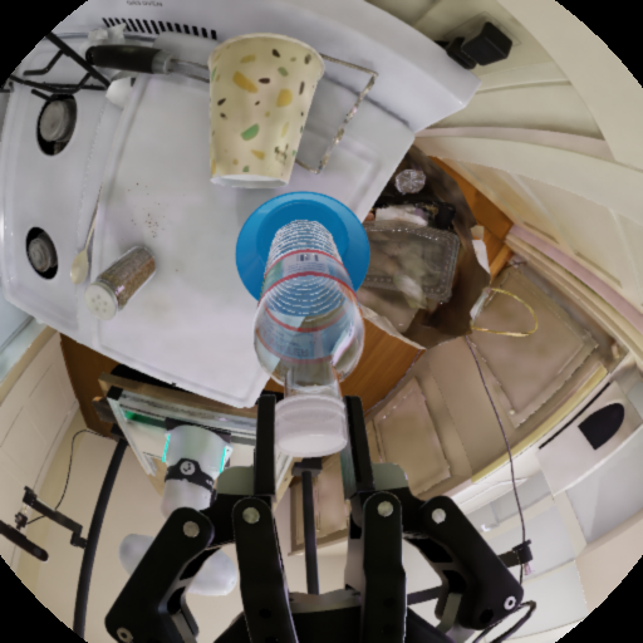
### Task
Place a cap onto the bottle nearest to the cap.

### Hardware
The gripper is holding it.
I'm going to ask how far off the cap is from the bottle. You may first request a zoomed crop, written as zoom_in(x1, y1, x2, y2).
zoom_in(240, 320, 370, 450)
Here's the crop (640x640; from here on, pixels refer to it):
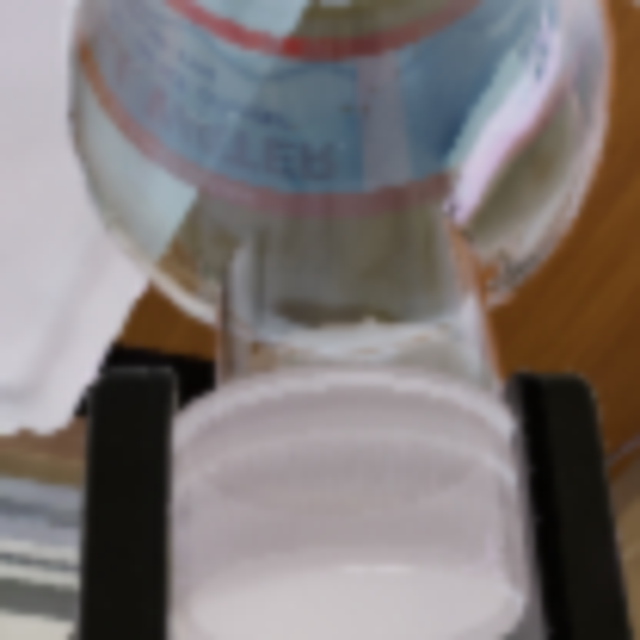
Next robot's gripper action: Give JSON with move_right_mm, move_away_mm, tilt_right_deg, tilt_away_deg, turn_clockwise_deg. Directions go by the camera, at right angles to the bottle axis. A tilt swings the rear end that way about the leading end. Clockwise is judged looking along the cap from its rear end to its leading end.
{"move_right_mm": 1.9, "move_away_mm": 5.3, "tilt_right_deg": -1, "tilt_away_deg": -9, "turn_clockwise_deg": 0}
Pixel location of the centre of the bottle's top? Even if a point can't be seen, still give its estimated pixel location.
[361, 416]
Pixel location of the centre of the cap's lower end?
[339, 453]
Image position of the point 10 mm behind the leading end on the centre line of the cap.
[347, 569]
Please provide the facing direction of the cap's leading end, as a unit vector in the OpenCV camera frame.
[-0.08, -0.70, 0.71]
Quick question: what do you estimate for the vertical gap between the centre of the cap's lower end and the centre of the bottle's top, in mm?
7.7
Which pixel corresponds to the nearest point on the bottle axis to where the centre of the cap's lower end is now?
[365, 489]
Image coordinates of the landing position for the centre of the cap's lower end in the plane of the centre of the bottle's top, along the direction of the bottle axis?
[336, 378]
